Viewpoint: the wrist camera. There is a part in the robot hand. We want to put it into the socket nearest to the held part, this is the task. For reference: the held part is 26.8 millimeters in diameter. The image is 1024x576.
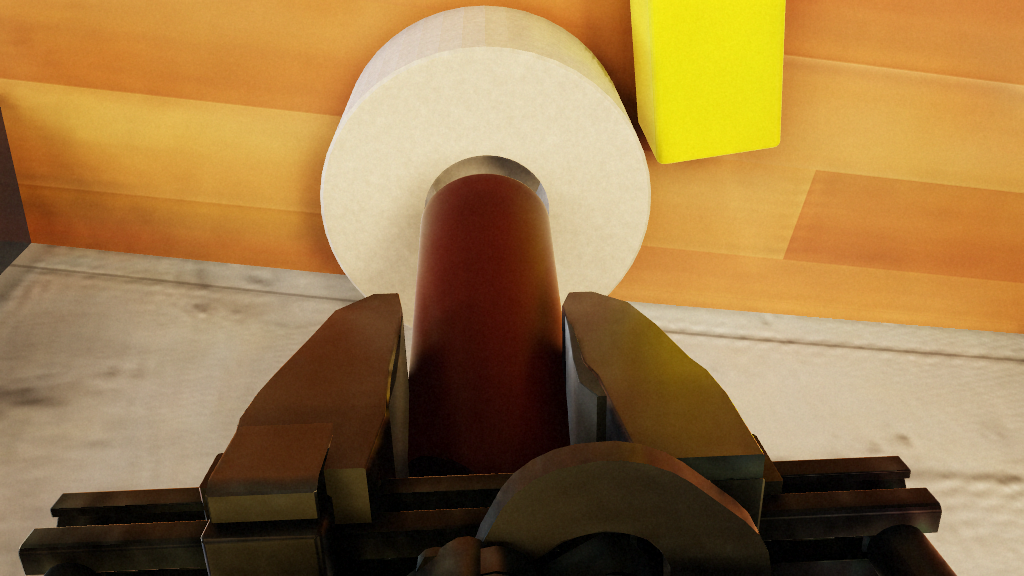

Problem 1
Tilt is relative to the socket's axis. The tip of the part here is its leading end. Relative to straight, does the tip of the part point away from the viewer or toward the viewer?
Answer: toward

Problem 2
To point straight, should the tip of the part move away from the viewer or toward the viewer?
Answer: away

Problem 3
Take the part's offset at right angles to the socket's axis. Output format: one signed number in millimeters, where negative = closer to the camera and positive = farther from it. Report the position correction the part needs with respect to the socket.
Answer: 7.0

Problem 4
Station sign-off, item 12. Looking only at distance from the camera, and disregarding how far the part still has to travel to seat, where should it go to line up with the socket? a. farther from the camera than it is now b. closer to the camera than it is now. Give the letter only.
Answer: a

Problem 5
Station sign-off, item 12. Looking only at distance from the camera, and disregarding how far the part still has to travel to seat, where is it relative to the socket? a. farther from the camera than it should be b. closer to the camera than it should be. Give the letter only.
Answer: b
